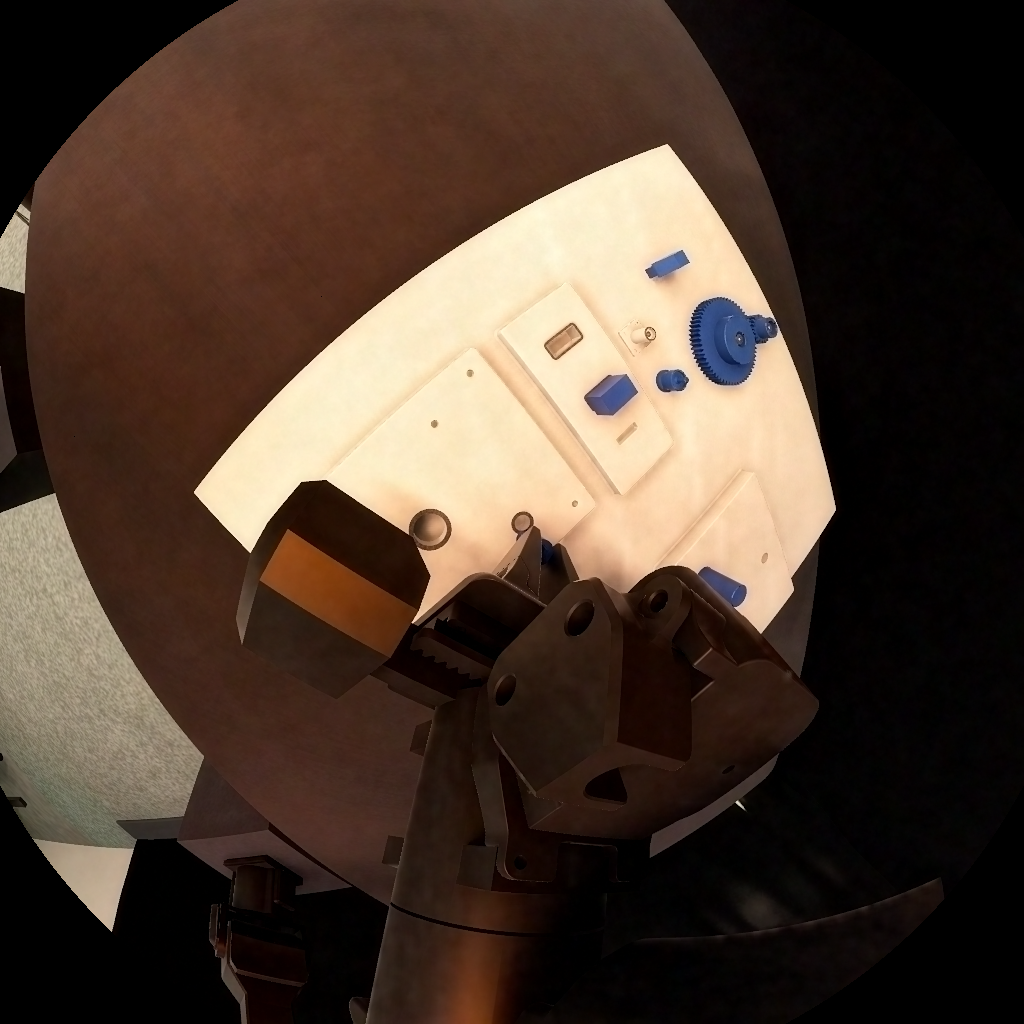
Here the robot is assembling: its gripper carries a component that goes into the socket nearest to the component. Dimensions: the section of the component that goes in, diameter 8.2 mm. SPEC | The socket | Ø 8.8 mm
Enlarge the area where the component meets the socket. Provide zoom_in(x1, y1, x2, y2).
zoom_in(480, 500, 580, 600)
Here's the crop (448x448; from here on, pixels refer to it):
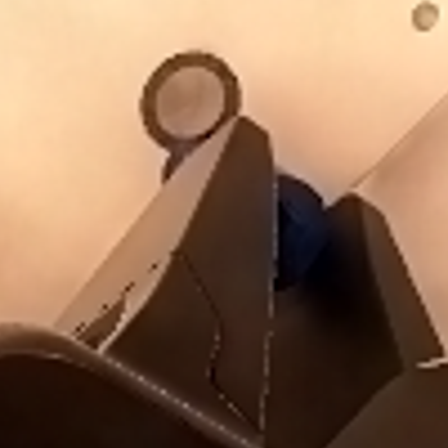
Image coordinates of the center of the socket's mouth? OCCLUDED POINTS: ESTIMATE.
(191, 103)
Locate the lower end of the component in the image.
(194, 172)
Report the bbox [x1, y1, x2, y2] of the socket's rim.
[155, 66, 225, 138]
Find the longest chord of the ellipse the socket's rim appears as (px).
74 px
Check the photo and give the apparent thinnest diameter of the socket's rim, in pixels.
67 px
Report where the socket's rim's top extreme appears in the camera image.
(191, 66)
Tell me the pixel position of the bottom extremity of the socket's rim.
(190, 138)
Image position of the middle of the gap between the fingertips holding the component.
(265, 180)
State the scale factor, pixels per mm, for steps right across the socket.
8.0
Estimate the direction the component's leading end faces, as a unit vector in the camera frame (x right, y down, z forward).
[-0.26, -0.18, 0.95]
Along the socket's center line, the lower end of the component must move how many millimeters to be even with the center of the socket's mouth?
4.0 mm
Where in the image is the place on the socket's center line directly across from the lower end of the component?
(202, 111)
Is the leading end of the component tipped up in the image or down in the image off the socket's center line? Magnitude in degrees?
Unclear from this view: somewhere between 11 deg up and 26 deg down. I'd look again from closer, or from another side.
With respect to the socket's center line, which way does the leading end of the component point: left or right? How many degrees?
Can't tell exactly from this view: somewhere between 18 deg left and 19 deg right. I'd look again from closer, or from another side.
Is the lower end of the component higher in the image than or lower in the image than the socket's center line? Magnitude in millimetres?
lower, 7.4 mm
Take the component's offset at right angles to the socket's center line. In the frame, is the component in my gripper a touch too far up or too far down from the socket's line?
down
